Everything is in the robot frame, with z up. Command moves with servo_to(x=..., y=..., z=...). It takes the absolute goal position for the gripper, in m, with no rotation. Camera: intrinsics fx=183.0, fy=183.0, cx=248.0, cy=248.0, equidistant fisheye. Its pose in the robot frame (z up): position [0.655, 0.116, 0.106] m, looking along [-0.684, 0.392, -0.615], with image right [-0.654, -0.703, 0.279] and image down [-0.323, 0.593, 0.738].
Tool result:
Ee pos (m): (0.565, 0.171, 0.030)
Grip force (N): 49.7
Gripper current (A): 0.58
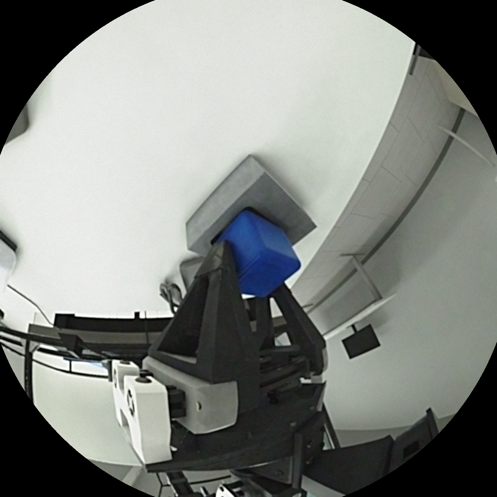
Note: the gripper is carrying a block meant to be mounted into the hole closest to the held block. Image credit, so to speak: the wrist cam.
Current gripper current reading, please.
0.58 A
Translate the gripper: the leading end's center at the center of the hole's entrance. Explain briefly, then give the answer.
Now at (0.565, 0.171, 0.030)
Move by (0.000, 0.000, -0.001)
x: 0.565 + 0.000 = 0.565
y: 0.171 + 0.000 = 0.171
z: 0.030 - 0.001 = 0.029
Final answer: servo_to(x=0.565, y=0.171, z=0.029)
